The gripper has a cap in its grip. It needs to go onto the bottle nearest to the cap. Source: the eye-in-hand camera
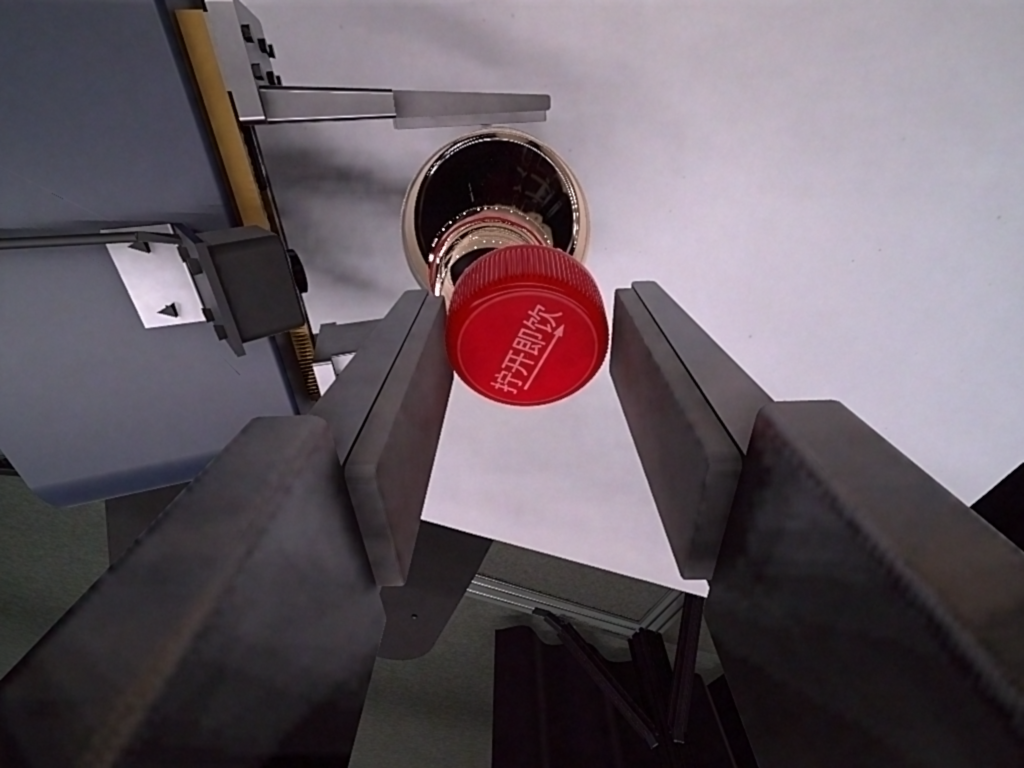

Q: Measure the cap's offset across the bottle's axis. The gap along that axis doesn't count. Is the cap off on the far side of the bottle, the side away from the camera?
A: No

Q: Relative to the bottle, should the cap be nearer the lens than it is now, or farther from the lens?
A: Farther

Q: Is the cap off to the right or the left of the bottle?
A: It's off to the right.

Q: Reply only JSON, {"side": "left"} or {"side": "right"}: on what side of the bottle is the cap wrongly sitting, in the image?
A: {"side": "right"}

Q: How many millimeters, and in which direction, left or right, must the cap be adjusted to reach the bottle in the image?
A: 7 mm, left

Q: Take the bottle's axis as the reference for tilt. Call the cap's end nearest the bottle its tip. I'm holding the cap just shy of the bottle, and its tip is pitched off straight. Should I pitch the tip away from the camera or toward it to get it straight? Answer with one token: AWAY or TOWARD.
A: AWAY

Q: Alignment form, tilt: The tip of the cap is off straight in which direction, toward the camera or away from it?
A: The tip is off straight by 11.8° toward the camera.
